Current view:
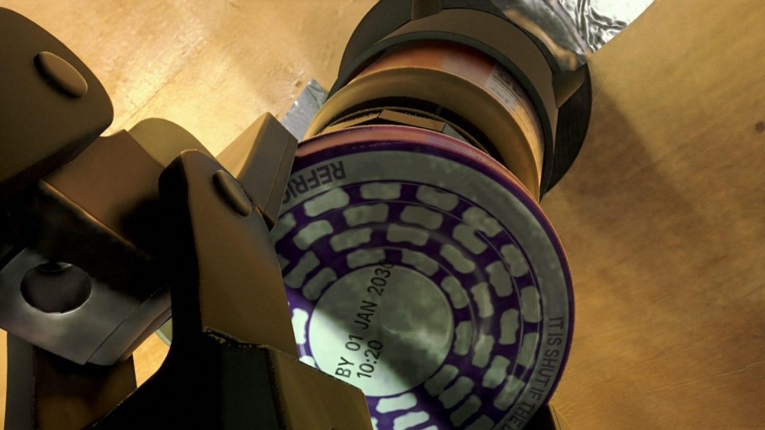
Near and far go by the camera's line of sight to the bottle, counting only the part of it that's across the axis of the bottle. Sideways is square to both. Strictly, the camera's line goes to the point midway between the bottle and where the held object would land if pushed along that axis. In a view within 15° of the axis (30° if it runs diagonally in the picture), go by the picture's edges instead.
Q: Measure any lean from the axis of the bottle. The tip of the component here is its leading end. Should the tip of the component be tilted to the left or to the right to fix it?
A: The tip should be tilted to the right.

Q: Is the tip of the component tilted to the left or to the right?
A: The tip is tilted to the left.

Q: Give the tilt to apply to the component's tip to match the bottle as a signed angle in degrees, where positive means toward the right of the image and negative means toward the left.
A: +16°

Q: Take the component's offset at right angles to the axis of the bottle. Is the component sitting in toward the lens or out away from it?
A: in

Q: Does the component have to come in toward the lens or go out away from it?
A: out

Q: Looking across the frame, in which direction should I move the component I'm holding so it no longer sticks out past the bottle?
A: To the left.

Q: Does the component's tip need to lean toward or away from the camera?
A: It needs to lean toward the camera.

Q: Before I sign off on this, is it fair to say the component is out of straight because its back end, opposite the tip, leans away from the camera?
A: No

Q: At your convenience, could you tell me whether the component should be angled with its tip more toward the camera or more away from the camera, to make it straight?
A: Toward
